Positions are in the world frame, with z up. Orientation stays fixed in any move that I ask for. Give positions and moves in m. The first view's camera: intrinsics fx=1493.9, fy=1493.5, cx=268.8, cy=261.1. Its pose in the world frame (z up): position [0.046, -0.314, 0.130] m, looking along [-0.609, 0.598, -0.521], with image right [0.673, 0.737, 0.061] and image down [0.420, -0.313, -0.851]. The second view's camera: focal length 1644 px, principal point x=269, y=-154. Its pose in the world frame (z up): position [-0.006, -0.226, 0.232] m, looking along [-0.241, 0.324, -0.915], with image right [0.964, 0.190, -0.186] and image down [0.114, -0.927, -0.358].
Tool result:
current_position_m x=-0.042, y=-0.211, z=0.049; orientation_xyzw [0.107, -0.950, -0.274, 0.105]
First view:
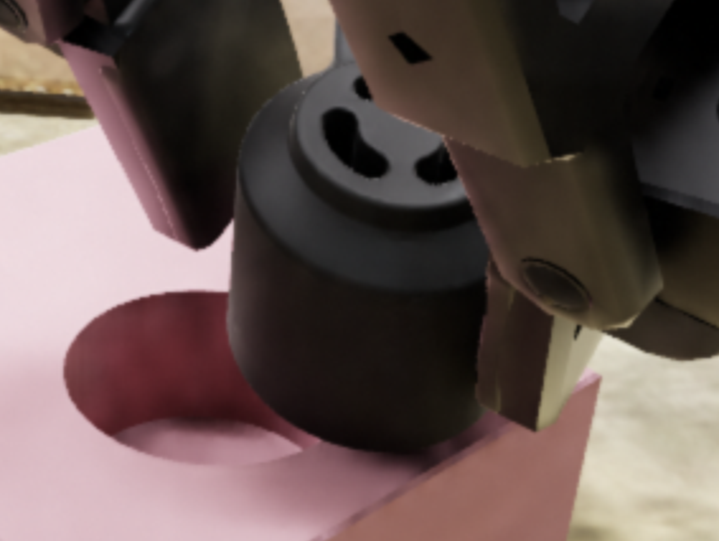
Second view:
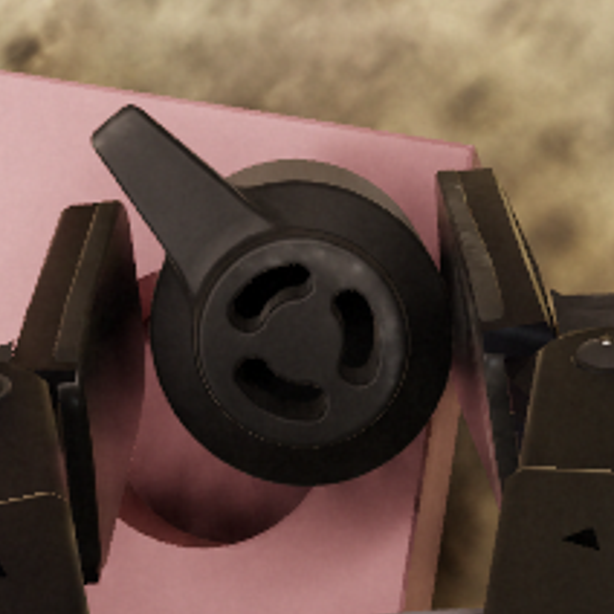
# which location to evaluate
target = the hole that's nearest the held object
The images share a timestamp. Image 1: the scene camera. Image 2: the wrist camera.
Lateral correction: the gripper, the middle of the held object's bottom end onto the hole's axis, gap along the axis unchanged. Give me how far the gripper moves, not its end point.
x=-0.010, y=-0.014, z=0.000
